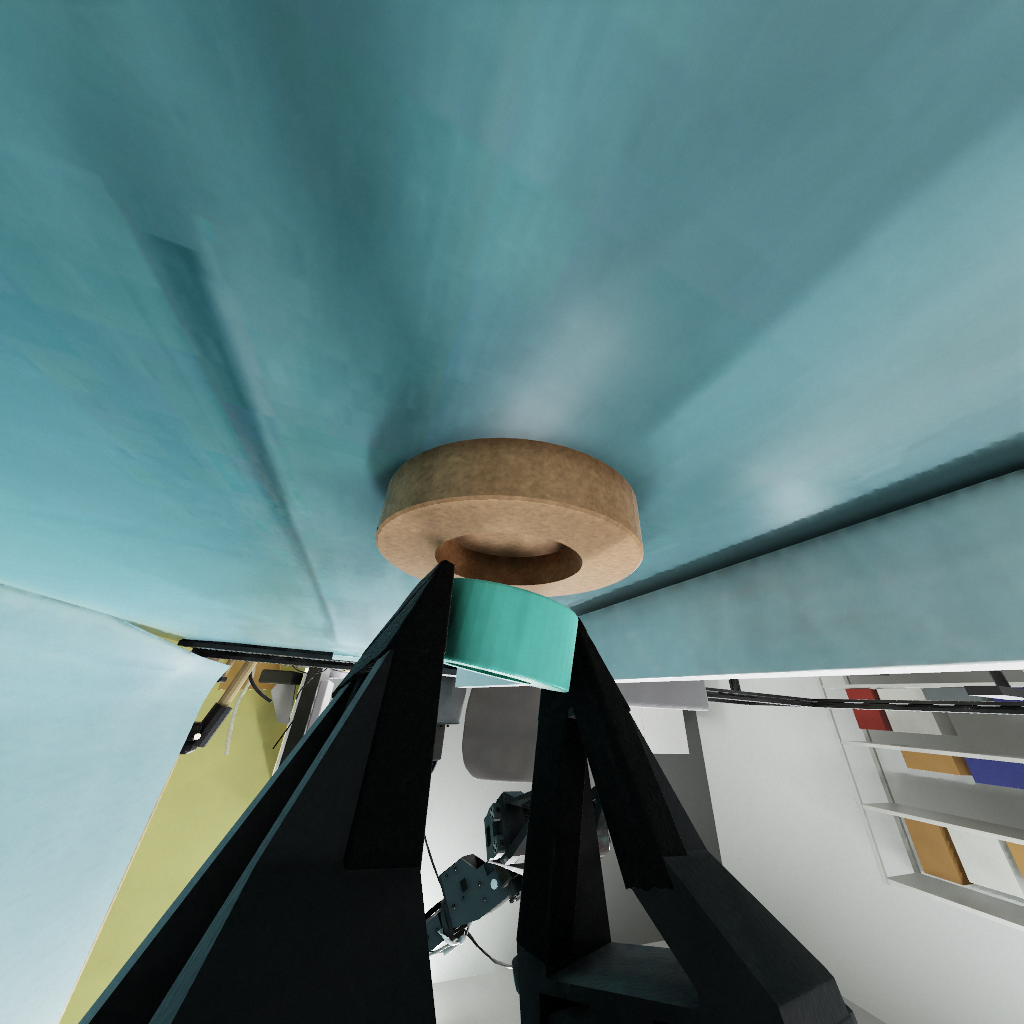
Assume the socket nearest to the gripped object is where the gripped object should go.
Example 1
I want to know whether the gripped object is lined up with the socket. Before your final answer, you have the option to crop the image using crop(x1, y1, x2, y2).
crop(350, 440, 640, 730)
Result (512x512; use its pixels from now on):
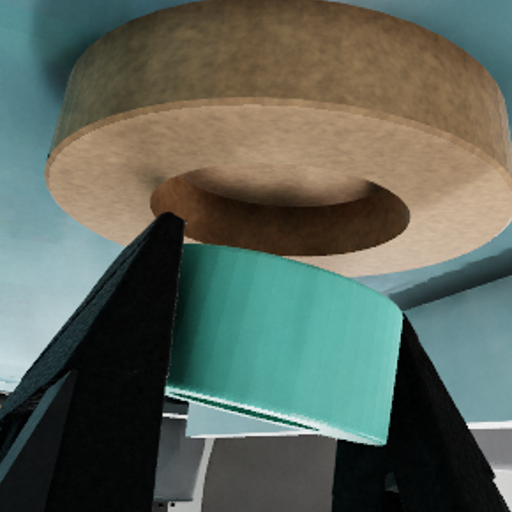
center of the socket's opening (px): (279, 218)
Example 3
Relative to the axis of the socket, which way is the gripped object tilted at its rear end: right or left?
left
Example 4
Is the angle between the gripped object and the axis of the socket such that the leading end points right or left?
right
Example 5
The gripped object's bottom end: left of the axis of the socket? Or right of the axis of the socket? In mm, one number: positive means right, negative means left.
-0.3
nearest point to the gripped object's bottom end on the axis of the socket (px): (274, 293)
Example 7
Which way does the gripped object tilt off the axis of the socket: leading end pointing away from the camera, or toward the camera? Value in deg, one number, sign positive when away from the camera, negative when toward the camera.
-1.3
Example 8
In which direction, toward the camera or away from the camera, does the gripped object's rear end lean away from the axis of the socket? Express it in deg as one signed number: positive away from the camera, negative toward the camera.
1.3
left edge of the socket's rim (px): (150, 210)
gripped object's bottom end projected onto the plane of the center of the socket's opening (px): (278, 213)
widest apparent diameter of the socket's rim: 261 px
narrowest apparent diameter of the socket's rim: 93 px
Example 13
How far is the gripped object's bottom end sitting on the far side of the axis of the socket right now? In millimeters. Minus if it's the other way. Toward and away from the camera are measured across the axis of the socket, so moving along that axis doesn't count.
-2.6
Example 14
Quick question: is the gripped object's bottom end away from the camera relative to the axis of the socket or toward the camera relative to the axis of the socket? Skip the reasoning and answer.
toward
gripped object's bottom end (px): (273, 289)
